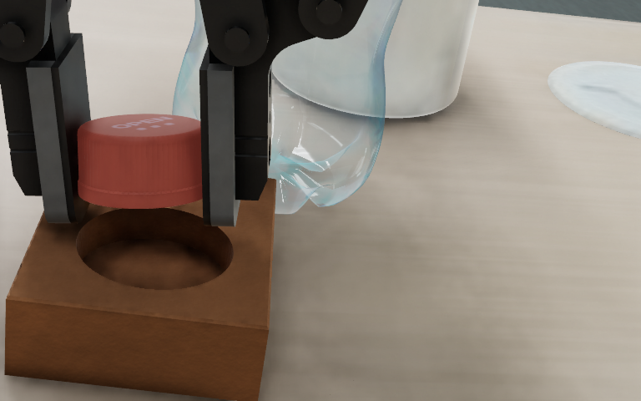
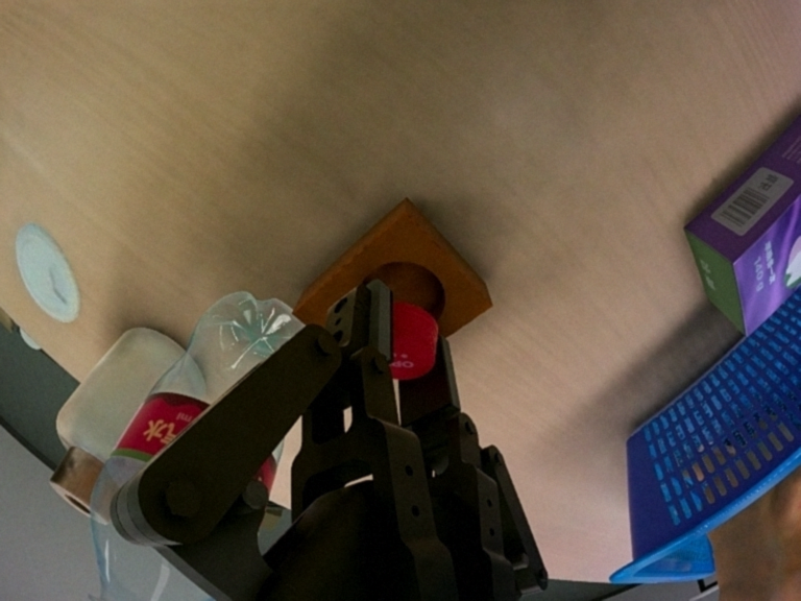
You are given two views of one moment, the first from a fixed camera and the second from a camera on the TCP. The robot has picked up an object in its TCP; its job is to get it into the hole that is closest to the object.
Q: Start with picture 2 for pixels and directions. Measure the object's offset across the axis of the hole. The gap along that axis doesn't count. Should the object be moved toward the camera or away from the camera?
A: toward the camera
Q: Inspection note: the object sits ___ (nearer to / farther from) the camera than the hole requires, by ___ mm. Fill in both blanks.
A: Farther from, 5 mm
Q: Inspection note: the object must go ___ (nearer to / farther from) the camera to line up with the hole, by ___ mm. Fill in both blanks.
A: Nearer to, 5 mm
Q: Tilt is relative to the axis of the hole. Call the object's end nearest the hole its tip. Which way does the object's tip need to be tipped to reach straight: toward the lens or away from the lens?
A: Away from the lens, by 15°.
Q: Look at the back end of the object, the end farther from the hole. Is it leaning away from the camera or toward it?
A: Away
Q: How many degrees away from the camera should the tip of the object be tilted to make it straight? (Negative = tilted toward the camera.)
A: 15°
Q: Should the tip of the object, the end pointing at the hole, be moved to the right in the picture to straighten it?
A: No
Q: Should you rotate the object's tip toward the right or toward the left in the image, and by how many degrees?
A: Toward the left, 4°
